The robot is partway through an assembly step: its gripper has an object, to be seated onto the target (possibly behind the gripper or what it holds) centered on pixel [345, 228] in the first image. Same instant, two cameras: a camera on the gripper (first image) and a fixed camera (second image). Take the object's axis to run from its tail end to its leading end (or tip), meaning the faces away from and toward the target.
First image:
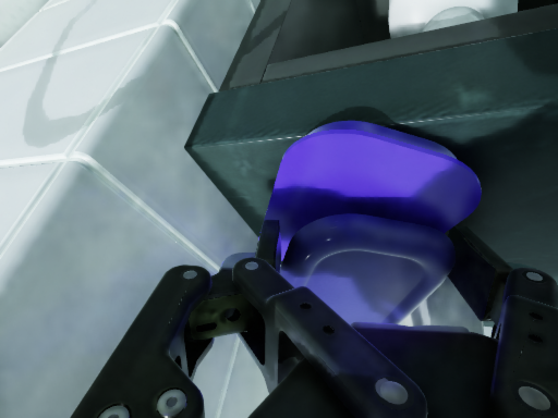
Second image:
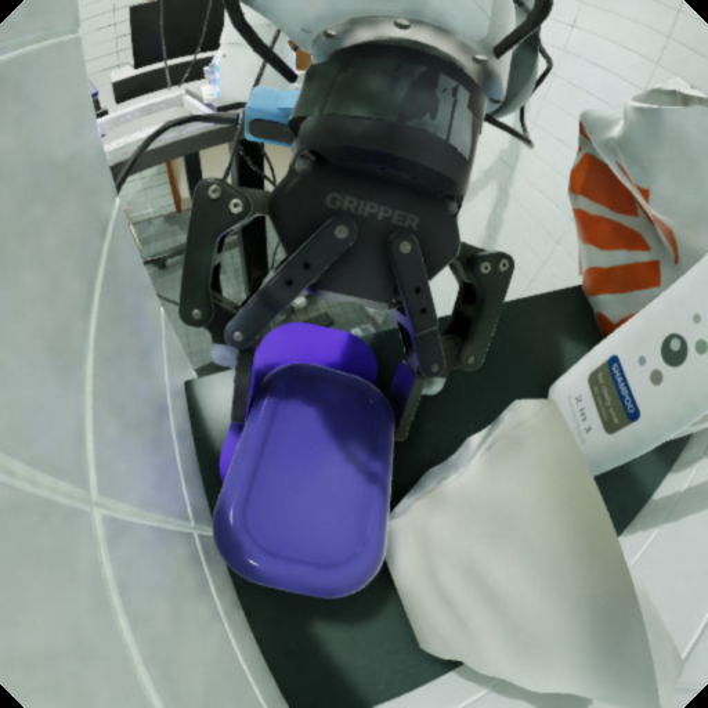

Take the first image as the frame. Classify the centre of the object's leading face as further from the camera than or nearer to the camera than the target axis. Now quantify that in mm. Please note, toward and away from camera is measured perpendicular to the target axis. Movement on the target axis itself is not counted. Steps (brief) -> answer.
The first image: leading end at (344, 294), target at (345, 228)
The second image: leading end at (315, 465), target at (303, 410)
Let g be the gap along the axis, d the offset away from the first image's camera, and s the offset to the right in the first image
s ≈ 3.5 mm
In the first image it looks 31.3 mm out along the axis: 0.87 g + 0.49 d - 0.01 s = 31.3
In the second image it looks -23.8 mm out along the axis: 0.38 g - 0.92 d + 0.04 s = -23.8
Solving: g = 17.3 mm, d = 33.2 mm
So: further, 33.2 mm

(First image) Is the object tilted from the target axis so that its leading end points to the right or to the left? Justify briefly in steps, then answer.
Leading end at (344, 294)
10 mm back along its center line: (346, 313)
If it were straight, that would be at (342, 314)
The difference has a component of 4.0 px to the right
At about 2.2 px/mm, that's 4.0 / 2.2 = 1.8 mm
Its tail end leans asin(1.8 / 10) = 10° that way, so its leading end points to the left
So: left

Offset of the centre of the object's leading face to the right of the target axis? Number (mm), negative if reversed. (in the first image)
3.5

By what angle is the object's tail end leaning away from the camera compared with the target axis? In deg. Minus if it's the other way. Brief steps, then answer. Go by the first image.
If it were straight, the object would be seen about 71° from end-on
It's seen about 60° from end-on
Its tail end leans 71 - 60 = 11° nearer to the camera, so its leading end points further from the camera
So: -11
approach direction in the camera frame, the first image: [0.21, -0.84, 0.51]
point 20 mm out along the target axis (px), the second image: (303, 394)
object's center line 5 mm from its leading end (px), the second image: (317, 460)
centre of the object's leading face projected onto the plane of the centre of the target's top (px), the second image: (314, 473)
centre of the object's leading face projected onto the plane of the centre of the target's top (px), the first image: (348, 261)
